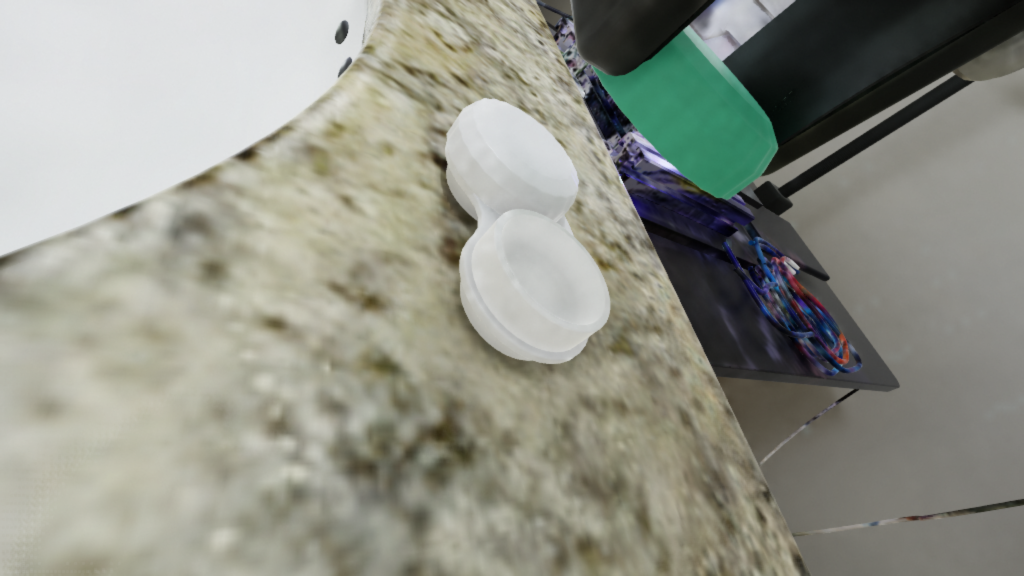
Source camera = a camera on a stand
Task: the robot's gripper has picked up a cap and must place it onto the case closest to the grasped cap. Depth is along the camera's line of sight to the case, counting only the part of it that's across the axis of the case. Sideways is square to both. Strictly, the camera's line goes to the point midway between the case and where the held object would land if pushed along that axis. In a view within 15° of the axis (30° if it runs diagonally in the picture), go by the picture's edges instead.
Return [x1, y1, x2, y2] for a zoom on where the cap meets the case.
[390, 0, 910, 520]
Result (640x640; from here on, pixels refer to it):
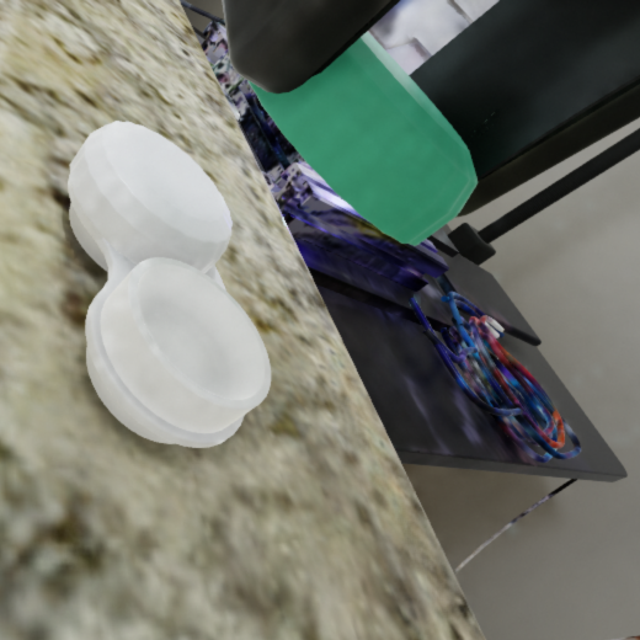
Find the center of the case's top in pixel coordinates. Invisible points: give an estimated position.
[204, 328]
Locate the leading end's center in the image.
[333, 147]
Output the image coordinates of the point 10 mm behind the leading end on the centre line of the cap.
[403, 81]
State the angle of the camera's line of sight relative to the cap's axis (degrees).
80
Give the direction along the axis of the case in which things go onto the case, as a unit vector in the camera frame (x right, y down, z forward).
[-0.58, 0.55, 0.60]
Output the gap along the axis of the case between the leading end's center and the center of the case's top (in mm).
28
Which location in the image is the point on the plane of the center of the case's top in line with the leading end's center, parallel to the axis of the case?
[192, 286]
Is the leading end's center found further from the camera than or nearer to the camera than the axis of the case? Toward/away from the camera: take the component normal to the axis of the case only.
Further
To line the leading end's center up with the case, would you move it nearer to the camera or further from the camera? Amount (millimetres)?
6 mm nearer
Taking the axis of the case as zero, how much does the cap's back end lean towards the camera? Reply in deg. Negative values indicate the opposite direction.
0
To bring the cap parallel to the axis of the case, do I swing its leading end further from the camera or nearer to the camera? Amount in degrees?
0°
